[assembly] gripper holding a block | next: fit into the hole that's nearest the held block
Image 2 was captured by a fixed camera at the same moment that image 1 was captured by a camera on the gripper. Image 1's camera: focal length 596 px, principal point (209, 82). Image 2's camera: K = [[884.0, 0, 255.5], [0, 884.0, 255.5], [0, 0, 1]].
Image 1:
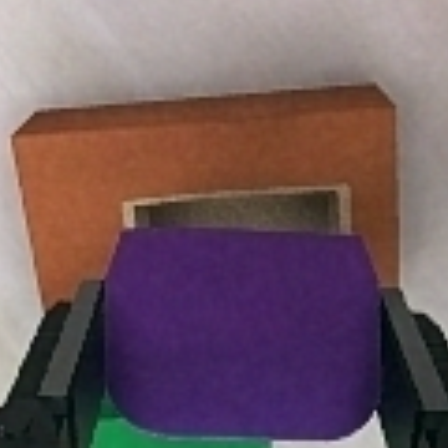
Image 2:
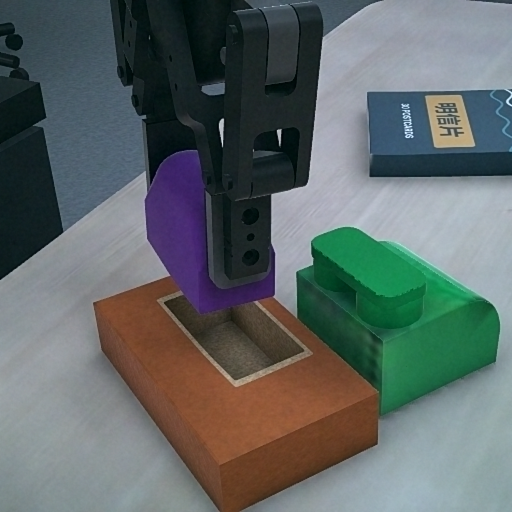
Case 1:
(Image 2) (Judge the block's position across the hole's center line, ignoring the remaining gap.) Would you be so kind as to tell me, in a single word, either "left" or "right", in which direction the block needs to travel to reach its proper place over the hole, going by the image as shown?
right
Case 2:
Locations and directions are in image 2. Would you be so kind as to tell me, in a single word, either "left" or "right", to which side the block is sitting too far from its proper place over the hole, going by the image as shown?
left
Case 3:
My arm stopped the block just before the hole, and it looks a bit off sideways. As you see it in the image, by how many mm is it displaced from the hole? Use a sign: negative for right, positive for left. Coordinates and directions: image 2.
+7.4 mm
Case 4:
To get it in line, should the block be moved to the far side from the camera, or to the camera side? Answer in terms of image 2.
To the far side from the camera, 3.1 mm.
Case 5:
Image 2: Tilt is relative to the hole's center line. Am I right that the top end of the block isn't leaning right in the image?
No
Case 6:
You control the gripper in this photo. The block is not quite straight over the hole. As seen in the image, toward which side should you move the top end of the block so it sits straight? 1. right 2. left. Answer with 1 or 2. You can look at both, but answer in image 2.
2
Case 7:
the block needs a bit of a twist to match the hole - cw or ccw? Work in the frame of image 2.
ccw
